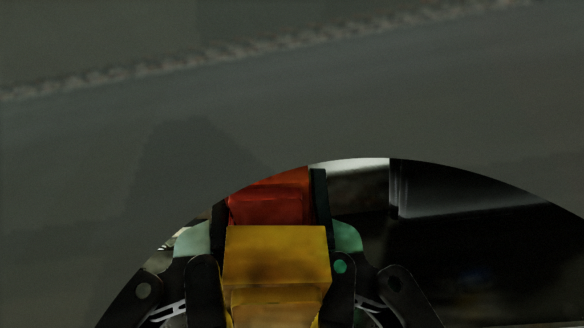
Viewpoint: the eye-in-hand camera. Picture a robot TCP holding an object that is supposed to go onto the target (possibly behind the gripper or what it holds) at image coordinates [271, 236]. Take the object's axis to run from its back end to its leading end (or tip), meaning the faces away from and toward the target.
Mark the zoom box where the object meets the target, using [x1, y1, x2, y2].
[150, 88, 390, 328]
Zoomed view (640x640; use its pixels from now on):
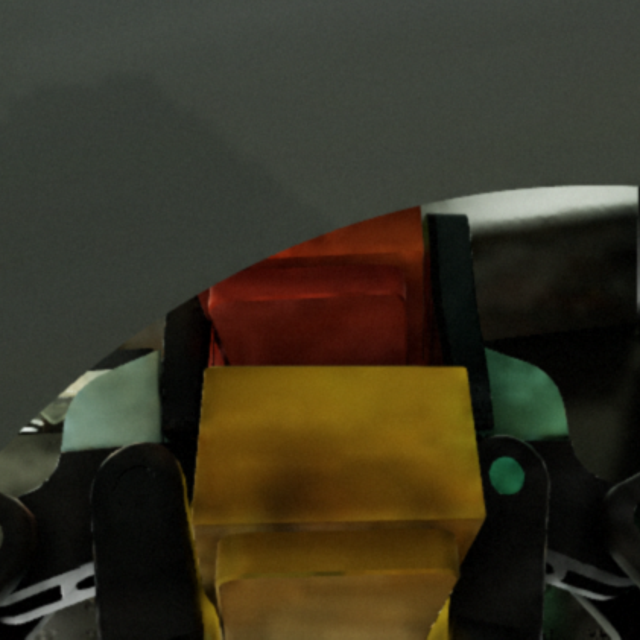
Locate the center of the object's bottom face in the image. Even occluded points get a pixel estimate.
(324,471)
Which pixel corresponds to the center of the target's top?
(324,395)
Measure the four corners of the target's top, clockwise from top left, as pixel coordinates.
(200,301), (408,290), (413,461), (265,468)
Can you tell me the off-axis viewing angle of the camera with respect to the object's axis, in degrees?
67.1
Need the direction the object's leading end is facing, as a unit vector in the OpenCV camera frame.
[-0.06, -0.76, 0.64]
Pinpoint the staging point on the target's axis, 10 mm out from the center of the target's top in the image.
(324,456)
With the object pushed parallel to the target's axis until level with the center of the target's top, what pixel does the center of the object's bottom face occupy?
(324,396)
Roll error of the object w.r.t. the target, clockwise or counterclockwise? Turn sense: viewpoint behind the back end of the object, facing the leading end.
Clockwise
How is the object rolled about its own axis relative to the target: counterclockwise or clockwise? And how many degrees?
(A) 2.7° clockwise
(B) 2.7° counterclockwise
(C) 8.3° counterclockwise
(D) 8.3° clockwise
D
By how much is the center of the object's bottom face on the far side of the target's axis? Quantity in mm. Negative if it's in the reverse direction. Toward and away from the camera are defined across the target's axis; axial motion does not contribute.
0
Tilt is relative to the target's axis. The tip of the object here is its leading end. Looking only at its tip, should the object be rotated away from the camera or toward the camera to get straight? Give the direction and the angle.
Toward the camera, 1.9°
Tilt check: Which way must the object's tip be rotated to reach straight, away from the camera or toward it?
The tip must be rotated 1.9° toward the camera.
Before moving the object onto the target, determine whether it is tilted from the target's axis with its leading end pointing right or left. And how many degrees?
1.4° left
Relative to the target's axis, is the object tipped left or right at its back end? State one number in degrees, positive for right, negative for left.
1.4
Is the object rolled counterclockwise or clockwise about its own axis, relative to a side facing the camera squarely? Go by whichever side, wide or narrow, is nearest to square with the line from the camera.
Clockwise
